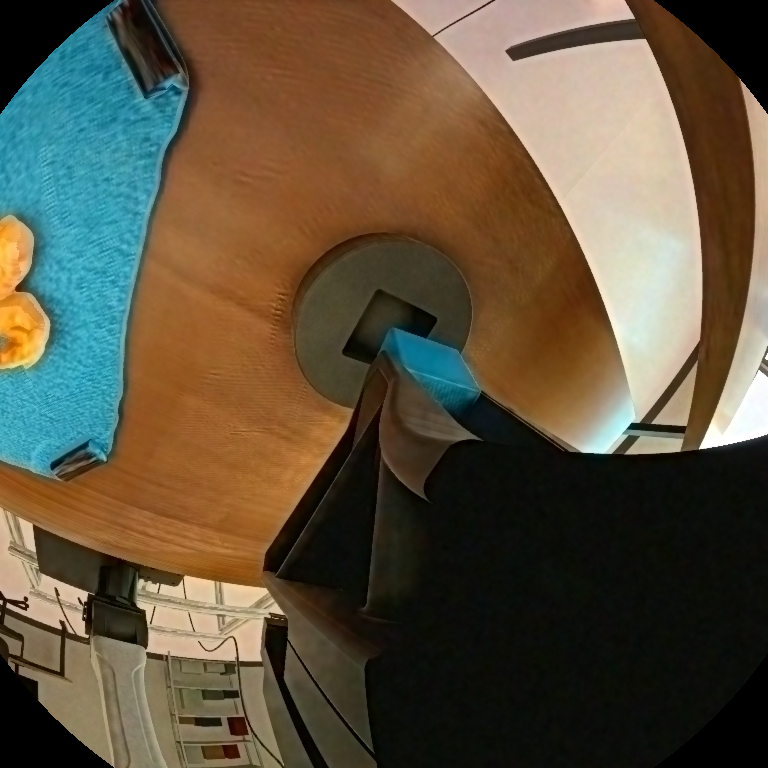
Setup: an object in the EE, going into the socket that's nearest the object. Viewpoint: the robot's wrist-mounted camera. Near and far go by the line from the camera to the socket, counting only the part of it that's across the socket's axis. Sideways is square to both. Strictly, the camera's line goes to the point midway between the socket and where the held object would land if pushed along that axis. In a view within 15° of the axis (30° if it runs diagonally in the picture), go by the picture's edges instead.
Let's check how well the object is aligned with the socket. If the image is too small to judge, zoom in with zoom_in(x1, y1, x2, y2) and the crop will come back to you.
zoom_in(290, 210, 500, 420)
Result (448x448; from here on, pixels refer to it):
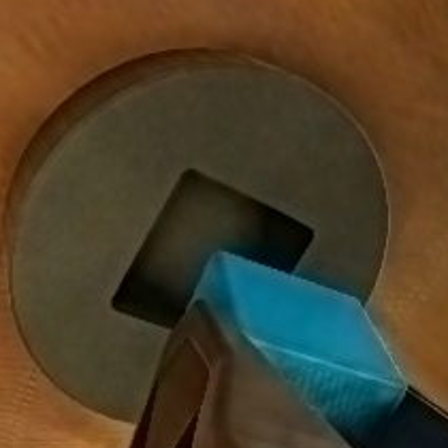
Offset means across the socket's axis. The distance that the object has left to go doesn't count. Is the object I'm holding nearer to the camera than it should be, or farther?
It's farther than it should be.
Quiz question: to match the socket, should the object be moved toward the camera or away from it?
Toward it
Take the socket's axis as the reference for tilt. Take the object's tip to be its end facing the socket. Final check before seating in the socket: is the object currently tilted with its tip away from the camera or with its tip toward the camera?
It is tilted with its tip 8.6° away from the camera.
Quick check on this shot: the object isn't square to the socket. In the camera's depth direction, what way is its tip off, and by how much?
Away from the camera, 8.6°
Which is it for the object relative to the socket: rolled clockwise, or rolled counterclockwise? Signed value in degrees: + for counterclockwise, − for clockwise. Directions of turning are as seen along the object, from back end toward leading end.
8.5
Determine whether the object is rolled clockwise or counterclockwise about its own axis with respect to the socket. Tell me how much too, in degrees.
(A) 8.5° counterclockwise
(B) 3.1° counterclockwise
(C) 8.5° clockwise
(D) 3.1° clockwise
A
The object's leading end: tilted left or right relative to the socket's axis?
right
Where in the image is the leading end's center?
[257, 336]
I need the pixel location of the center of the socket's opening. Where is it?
[215, 267]
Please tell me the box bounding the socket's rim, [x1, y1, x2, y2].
[107, 165, 317, 353]
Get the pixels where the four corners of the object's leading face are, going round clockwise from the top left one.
[213, 245], [361, 297], [293, 414], [155, 375]
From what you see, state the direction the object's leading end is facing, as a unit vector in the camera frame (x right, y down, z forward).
[-0.10, -0.57, 0.82]
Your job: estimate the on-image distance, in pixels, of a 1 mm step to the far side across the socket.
4.0
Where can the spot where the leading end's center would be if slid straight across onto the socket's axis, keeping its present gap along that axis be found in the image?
[255, 320]
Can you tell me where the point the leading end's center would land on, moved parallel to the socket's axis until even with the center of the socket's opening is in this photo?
[217, 283]
